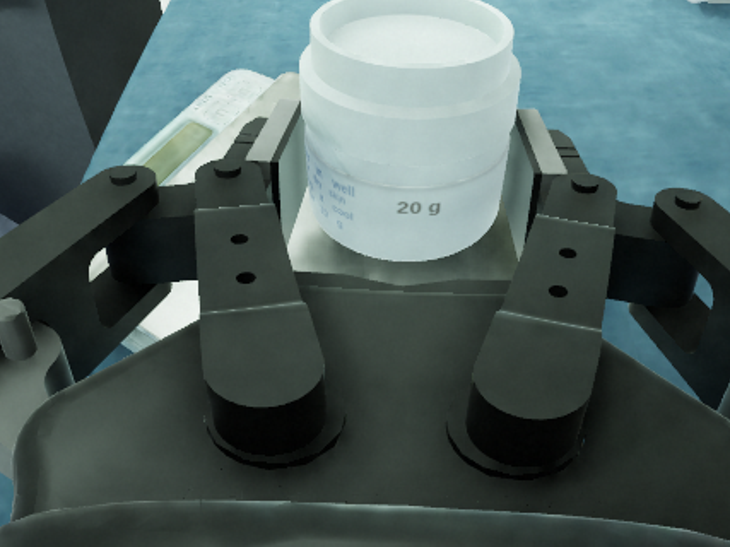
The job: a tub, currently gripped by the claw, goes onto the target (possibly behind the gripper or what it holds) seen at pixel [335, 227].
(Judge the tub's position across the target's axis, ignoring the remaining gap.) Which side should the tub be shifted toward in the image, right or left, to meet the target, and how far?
Left, 17.7 mm
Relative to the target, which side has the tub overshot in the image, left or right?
Right
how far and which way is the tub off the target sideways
17.7 mm right
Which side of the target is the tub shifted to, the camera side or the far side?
The far side, 2.6 mm.
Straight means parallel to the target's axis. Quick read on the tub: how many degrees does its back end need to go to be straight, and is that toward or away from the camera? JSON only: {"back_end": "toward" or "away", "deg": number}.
{"back_end": "toward", "deg": 10}
